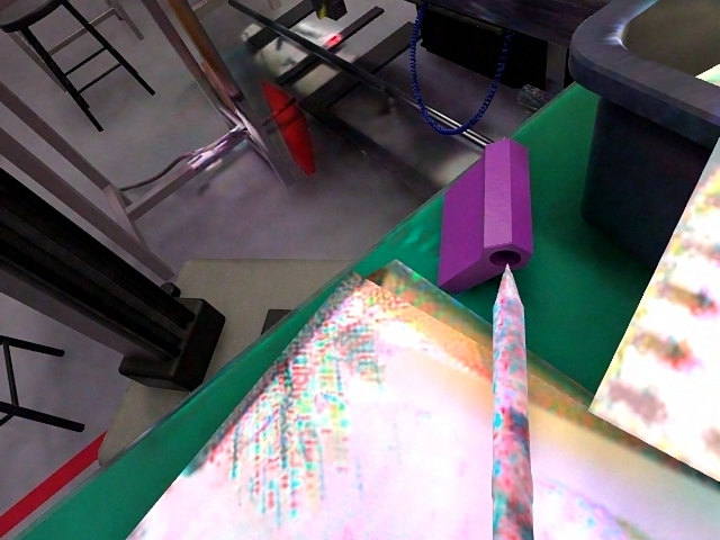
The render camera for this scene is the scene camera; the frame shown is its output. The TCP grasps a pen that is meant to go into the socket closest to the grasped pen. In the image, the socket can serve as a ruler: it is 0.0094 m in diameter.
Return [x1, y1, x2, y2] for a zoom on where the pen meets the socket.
[460, 220, 580, 340]
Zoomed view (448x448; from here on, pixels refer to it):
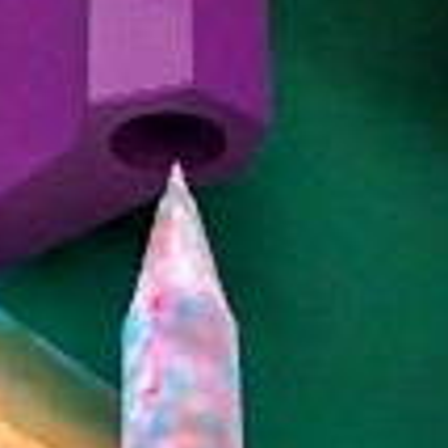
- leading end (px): (176, 166)
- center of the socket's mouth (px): (167, 143)
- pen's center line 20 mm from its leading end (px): (181, 374)
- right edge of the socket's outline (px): (227, 141)
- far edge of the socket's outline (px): (168, 173)
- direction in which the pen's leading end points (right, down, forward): [0.17, -0.79, 0.58]
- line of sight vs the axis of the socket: 57°
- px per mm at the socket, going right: 12.5
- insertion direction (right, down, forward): [0.15, -0.85, 0.50]
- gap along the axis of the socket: 2.6 mm
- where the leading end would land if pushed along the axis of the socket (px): (176, 139)
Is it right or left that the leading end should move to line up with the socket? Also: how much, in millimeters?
left, 0.7 mm
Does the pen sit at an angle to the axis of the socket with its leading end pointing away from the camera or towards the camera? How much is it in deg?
away, 6°
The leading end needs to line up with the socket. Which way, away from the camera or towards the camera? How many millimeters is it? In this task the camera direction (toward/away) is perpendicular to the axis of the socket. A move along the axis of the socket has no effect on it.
away, 0.4 mm
